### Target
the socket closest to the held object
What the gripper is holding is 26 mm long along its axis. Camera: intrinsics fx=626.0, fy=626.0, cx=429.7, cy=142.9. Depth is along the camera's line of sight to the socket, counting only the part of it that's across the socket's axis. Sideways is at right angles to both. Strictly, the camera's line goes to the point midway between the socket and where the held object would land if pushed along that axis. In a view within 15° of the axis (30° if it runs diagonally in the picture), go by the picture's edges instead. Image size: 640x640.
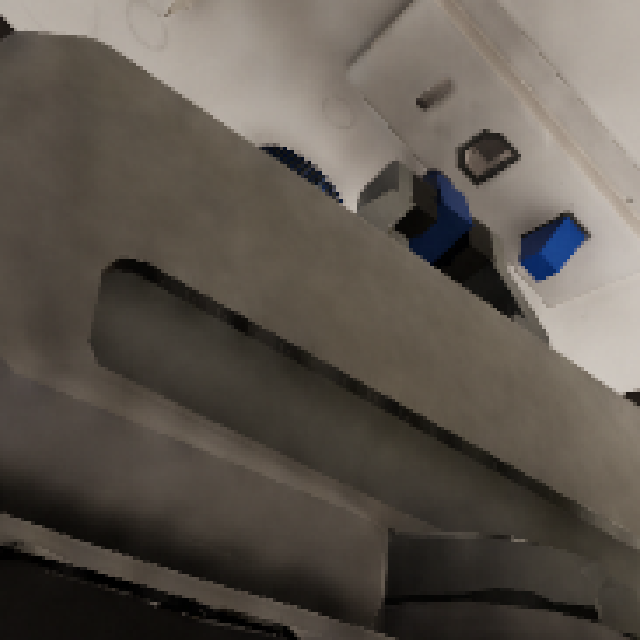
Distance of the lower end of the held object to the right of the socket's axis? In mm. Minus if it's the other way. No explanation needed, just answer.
-8.2
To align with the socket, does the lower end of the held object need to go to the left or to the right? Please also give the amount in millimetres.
8.2 mm right
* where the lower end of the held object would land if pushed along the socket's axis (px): (459, 149)
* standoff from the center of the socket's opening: 26.3 mm
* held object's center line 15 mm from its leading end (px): (428, 216)
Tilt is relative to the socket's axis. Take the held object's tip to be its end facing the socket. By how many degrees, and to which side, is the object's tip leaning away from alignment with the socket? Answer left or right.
24 degrees, left
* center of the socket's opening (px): (484, 156)
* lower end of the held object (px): (424, 190)
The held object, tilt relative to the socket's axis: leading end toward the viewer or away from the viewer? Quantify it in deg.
22° away
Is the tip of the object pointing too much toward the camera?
No
